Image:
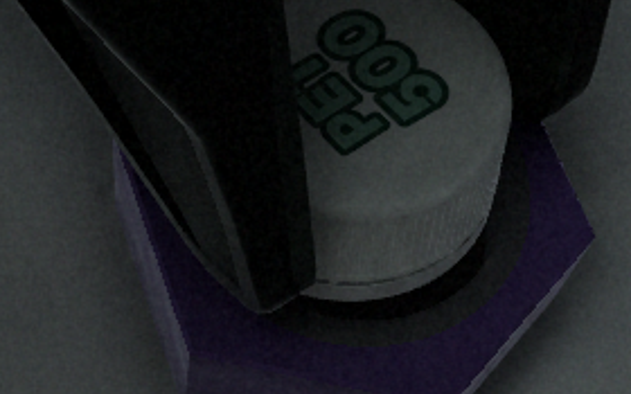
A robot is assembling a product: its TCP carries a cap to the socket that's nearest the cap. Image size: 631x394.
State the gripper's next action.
Swing the cap's top 5.6° to the right and 5.3° nearer to the camera, pivoting on its leading end. Shift the cap 1.6 mm to the right and 1.4 mm further from the camera. Then slide it straight in.

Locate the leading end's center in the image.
(344,172)

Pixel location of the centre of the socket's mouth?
(358,181)

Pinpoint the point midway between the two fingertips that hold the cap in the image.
(320,119)

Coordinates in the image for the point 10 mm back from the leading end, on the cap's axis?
(351,111)

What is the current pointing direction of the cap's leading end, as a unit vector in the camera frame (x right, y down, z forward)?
[-0.09, 0.51, 0.86]

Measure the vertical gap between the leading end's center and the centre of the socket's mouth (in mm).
3.7 mm

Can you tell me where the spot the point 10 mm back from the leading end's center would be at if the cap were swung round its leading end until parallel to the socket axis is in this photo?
(358,121)

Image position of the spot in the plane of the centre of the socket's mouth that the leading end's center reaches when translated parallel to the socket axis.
(340,189)
